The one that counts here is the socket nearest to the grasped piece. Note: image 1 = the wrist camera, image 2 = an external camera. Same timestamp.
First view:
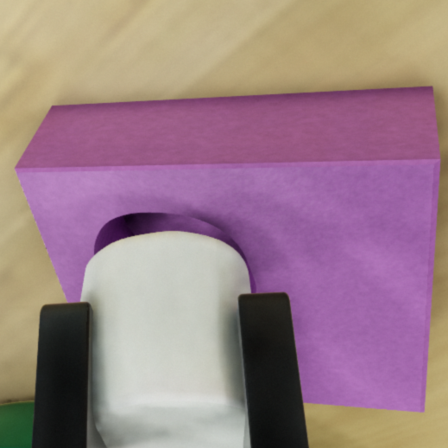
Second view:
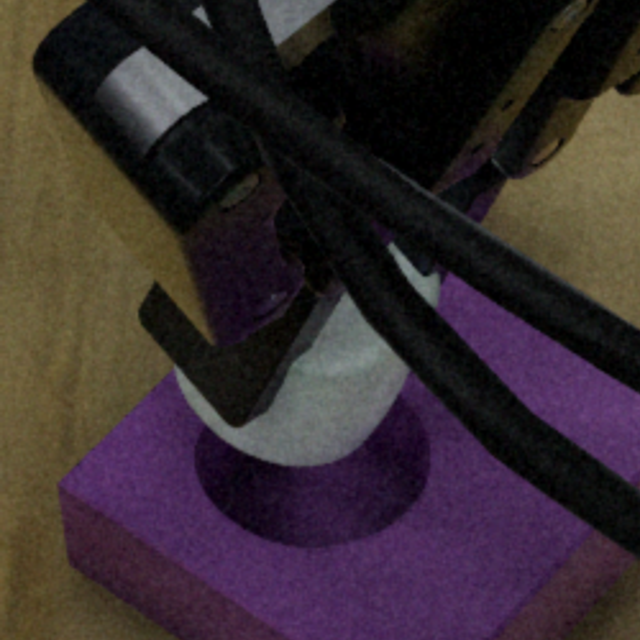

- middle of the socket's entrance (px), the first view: (172, 275)
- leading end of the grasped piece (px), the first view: (168, 267)
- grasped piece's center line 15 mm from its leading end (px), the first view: (170, 350)
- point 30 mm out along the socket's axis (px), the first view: (132, 413)
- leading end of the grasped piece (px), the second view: (272, 388)
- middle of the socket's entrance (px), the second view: (312, 457)
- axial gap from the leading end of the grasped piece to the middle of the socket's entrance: 6.4 mm
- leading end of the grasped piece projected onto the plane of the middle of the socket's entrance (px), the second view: (274, 415)
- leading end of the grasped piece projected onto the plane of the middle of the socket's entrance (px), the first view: (175, 241)
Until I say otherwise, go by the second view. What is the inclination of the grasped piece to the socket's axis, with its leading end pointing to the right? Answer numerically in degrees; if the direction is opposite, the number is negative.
-20
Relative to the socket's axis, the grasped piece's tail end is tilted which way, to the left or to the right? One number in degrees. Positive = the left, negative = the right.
-20
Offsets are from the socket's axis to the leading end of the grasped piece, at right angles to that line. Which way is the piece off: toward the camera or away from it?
Away from the camera, 7.6 mm.
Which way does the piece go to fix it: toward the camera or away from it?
Toward the camera, 7.6 mm.
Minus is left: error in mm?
-4.9 mm
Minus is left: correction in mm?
4.9 mm
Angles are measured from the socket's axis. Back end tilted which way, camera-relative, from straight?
Toward the camera.
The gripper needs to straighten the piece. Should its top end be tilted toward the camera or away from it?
away
